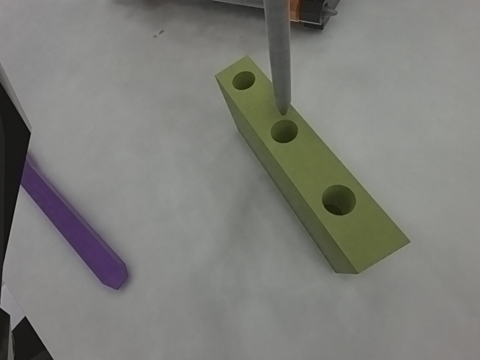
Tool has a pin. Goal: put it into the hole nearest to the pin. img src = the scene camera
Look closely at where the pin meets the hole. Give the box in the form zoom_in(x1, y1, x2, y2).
zoom_in(240, 60, 380, 200)
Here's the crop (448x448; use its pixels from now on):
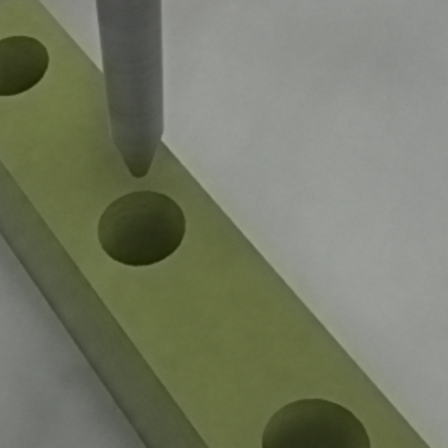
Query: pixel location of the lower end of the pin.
x=139, y=172
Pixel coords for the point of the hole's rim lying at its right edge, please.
x=185, y=221
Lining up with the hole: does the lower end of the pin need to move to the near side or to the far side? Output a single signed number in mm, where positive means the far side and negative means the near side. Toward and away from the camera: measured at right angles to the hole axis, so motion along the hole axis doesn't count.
-6.7
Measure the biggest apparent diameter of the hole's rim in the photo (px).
89 px
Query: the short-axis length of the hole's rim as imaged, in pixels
74 px
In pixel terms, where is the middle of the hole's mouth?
x=141, y=227
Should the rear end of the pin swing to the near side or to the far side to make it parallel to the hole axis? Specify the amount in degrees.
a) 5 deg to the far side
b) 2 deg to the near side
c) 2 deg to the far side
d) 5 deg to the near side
d
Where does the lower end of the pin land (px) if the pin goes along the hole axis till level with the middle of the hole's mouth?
x=140, y=180
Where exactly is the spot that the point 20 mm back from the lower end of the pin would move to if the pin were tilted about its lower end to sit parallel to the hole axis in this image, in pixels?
x=127, y=46
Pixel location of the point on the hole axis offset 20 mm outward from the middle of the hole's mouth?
x=128, y=114
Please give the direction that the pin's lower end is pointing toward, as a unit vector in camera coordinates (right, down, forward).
[0.20, 0.43, 0.88]
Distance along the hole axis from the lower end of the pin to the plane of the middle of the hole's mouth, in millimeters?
1.6 mm
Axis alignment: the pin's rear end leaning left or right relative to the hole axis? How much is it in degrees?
Right, 1 deg
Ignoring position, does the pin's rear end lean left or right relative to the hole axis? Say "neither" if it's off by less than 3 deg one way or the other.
neither
